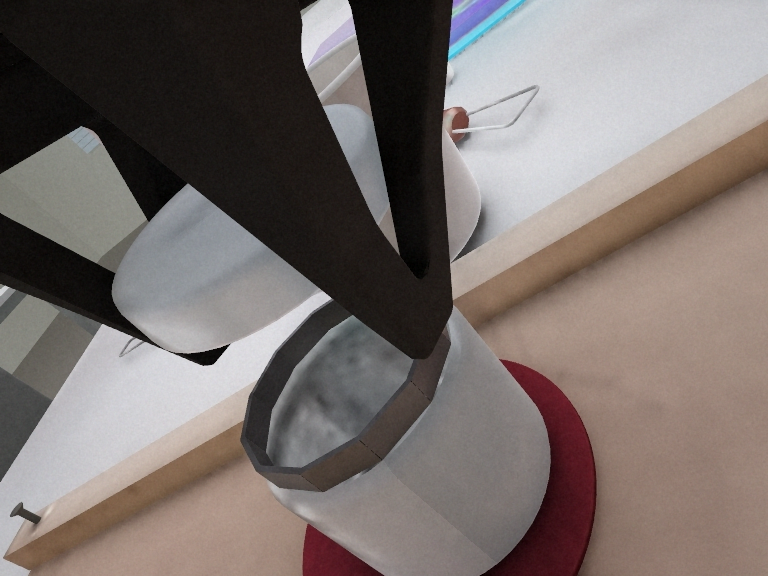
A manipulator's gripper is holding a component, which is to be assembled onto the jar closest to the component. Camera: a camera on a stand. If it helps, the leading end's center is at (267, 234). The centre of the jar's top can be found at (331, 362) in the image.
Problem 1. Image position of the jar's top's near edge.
(381, 419)
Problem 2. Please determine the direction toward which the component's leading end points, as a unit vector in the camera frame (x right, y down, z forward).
[0.48, 0.67, 0.57]
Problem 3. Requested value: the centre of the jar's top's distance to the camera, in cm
12.1 cm
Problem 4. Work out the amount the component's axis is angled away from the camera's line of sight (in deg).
67
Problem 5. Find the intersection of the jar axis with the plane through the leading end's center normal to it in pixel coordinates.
(235, 273)
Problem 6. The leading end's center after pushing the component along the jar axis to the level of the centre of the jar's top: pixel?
(356, 325)
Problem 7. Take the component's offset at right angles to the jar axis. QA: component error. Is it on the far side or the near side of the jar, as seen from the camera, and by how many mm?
Far side, 4 mm
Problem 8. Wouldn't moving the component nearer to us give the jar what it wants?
Yes
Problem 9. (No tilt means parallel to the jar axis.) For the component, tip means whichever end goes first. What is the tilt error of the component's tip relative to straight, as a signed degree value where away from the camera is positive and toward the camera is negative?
+8°
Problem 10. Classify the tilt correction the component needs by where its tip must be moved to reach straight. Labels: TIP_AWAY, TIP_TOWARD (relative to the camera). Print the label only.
TIP_TOWARD
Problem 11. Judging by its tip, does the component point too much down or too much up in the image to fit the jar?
down
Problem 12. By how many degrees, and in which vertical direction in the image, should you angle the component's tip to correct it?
4° up
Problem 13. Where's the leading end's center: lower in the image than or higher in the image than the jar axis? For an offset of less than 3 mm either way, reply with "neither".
Higher
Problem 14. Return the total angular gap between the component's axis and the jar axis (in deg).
9
